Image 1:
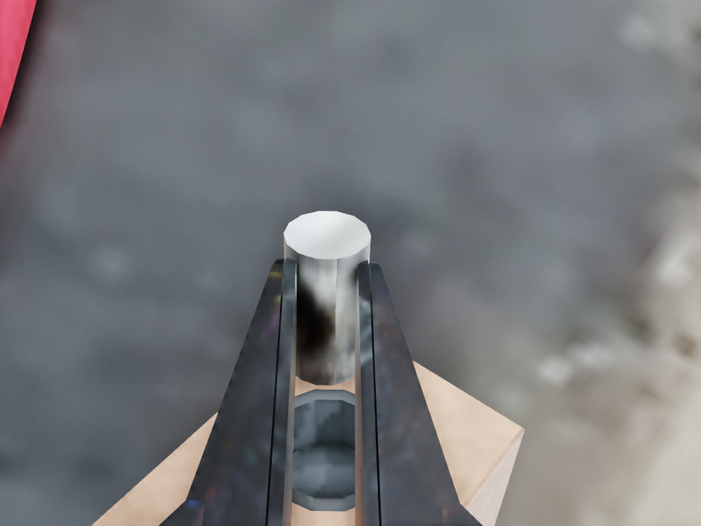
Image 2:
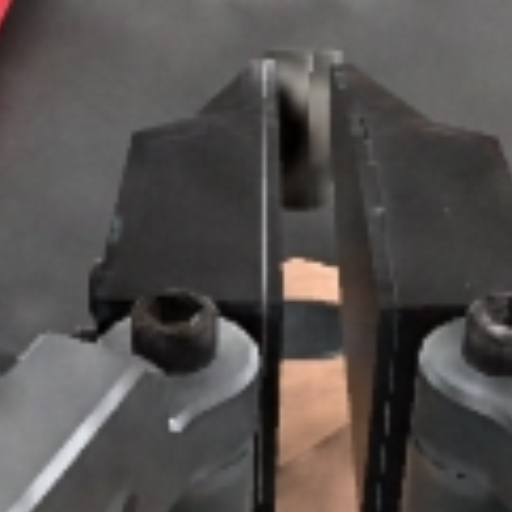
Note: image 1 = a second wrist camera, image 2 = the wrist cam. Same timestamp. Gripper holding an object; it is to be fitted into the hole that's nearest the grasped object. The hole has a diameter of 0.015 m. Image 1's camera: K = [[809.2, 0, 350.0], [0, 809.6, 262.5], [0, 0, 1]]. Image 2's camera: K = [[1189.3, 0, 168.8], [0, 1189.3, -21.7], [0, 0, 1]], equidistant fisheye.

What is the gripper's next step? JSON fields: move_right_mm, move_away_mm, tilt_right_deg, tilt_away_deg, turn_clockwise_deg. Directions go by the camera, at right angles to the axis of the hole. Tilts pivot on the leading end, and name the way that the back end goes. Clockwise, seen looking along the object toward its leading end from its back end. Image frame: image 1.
{"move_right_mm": 0.5, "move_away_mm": -2.6, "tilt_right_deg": 0, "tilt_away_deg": -9, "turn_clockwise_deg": 0}

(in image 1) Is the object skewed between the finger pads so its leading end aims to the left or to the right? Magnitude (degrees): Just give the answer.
1° right
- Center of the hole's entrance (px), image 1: (328, 446)
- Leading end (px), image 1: (325, 358)
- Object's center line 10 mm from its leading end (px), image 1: (326, 291)
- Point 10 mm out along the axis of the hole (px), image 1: (329, 400)
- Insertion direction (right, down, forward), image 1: [-0.03, 0.71, 0.70]
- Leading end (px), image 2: (298, 203)
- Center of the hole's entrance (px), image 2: (301, 328)
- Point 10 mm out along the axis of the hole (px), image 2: (303, 248)
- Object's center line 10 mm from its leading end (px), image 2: (300, 117)
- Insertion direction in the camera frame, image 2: [0.01, 0.99, 0.13]
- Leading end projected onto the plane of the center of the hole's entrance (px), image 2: (295, 319)
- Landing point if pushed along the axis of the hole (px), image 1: (324, 429)

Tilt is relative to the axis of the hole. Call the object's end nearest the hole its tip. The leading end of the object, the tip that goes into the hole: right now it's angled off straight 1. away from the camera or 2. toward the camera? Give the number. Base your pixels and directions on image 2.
2

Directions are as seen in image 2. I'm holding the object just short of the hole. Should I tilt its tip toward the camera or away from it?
Away from the camera.

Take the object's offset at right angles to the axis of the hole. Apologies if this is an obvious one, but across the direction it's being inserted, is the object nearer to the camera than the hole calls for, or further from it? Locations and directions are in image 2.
further

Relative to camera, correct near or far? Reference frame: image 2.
Near
